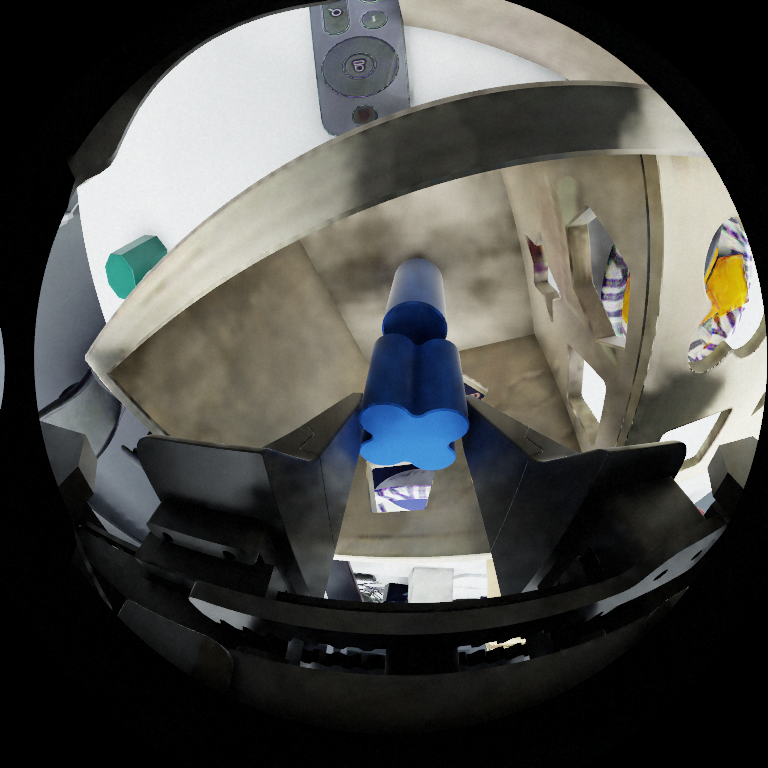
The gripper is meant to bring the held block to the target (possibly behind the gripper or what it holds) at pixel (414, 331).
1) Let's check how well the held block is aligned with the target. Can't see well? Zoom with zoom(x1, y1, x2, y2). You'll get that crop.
zoom(310, 240, 530, 460)
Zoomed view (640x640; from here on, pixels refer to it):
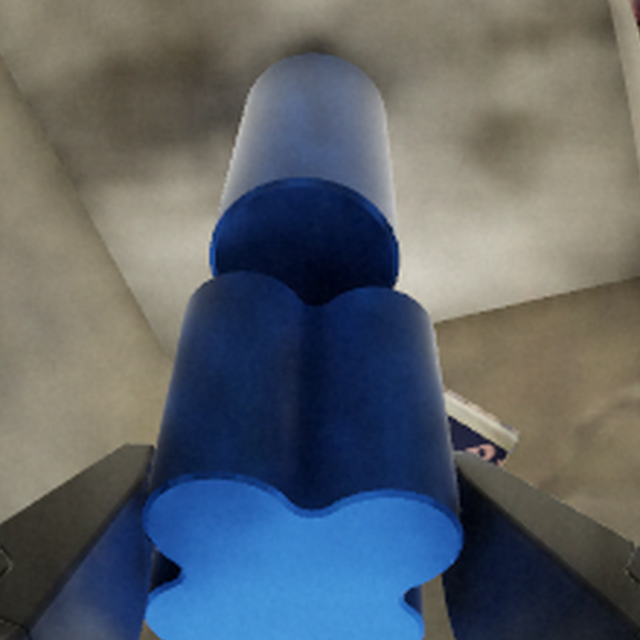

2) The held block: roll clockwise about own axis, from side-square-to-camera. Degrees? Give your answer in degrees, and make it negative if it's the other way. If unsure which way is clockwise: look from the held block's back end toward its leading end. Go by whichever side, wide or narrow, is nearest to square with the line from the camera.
6

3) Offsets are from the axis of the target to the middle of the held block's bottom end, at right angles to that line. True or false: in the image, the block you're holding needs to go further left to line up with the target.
True

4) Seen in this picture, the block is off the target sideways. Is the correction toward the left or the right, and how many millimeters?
Toward the left, 0.9 mm

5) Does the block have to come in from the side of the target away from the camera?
Yes

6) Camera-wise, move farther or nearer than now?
Nearer
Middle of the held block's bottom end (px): [301, 376]
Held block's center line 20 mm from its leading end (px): [298, 471]
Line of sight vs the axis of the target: 33°
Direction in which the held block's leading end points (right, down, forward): [0.10, -0.68, 0.73]
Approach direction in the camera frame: [0.12, -0.68, 0.72]
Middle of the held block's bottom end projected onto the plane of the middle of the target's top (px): [304, 340]
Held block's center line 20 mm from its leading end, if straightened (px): [294, 472]
